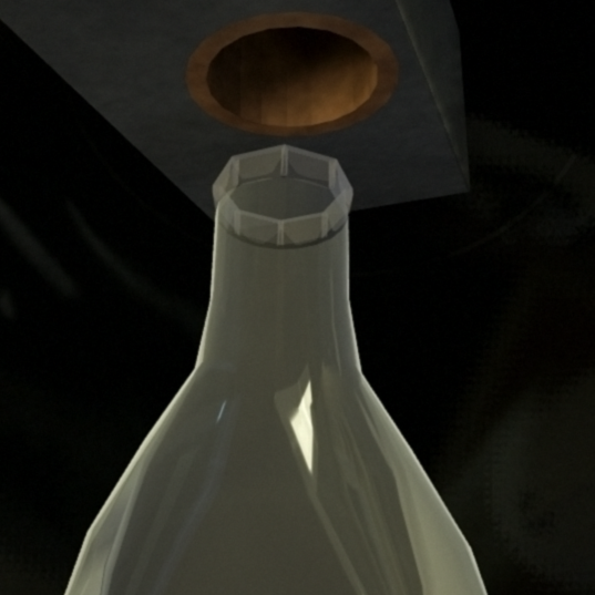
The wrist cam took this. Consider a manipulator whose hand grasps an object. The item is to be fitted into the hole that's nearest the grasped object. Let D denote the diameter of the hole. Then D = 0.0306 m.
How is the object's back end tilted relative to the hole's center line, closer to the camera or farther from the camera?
Closer
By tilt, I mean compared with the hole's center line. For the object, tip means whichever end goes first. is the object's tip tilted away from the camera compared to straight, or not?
yes
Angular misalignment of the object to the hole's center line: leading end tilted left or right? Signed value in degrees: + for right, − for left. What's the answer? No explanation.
1
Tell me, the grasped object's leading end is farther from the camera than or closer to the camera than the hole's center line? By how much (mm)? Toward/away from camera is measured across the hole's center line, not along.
Farther, 9.7 mm
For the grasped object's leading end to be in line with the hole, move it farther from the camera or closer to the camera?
Closer
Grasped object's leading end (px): (282, 186)
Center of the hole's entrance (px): (291, 81)
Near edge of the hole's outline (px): (292, 26)
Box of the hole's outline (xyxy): [206, 26, 377, 126]
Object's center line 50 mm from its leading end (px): (276, 447)
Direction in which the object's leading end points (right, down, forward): [0.04, -0.91, 0.42]
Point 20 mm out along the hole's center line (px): (291, 181)
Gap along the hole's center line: 16.0 mm
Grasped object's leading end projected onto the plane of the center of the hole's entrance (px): (282, 111)
